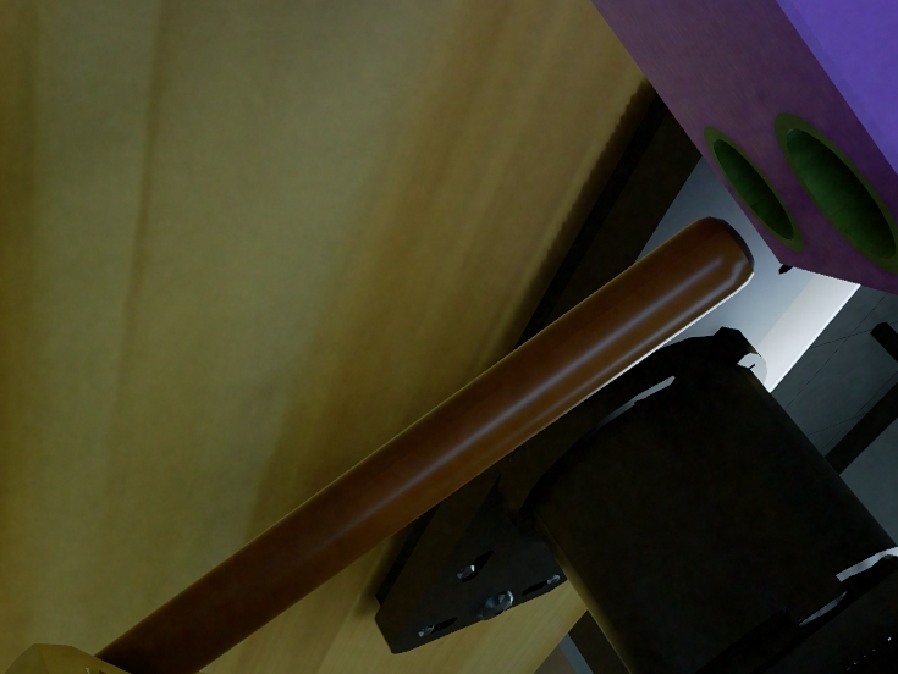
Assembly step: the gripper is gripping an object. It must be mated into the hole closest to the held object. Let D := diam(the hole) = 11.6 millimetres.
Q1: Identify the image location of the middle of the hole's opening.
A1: (752, 189)

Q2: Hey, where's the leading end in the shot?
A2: (740, 238)

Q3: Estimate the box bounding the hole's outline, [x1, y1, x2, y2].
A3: [712, 138, 794, 240]

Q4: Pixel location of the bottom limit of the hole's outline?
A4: (792, 239)

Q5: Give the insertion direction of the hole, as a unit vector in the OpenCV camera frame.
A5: [0.79, -0.60, -0.10]

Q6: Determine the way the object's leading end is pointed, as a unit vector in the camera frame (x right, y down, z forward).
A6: [0.80, -0.59, -0.11]

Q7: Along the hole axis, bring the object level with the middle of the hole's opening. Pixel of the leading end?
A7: (784, 206)

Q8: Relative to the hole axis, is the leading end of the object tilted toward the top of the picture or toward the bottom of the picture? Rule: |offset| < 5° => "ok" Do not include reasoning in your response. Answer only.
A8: ok

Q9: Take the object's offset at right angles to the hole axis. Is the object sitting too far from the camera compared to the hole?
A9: No
